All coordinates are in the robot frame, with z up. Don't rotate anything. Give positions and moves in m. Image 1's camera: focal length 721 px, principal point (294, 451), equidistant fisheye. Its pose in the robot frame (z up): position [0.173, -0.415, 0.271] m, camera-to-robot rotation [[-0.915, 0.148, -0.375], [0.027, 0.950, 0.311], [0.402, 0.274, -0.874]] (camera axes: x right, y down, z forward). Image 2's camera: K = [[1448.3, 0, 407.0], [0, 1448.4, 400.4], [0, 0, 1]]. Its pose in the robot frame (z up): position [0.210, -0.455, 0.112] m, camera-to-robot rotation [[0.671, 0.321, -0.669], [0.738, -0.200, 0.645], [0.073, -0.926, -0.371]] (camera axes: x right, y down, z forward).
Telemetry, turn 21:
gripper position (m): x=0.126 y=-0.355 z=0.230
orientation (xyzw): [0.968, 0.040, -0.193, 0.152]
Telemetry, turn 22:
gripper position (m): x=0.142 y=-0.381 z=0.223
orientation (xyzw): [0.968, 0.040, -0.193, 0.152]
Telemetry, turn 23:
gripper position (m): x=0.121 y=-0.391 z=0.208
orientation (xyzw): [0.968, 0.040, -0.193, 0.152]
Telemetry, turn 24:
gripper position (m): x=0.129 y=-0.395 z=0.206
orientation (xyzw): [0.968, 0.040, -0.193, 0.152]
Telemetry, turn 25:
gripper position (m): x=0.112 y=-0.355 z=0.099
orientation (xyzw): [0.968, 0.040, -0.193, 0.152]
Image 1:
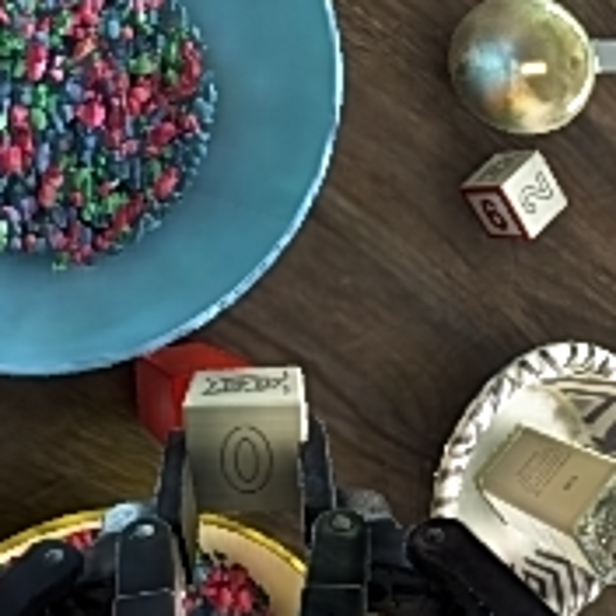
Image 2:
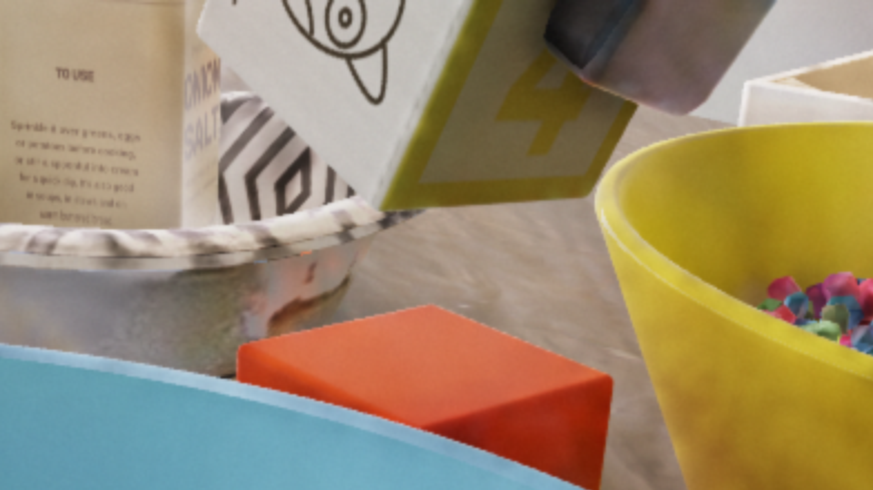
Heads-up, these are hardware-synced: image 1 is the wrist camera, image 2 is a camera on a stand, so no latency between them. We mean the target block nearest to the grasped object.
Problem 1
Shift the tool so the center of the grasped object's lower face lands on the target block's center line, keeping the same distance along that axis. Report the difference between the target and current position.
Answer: x=0.002 y=0.005 z=0.000
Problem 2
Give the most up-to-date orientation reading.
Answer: [0.968, 0.040, -0.193, 0.152]
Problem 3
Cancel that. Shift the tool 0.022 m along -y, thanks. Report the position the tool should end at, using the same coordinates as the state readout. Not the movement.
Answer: x=0.112 y=-0.377 z=0.099
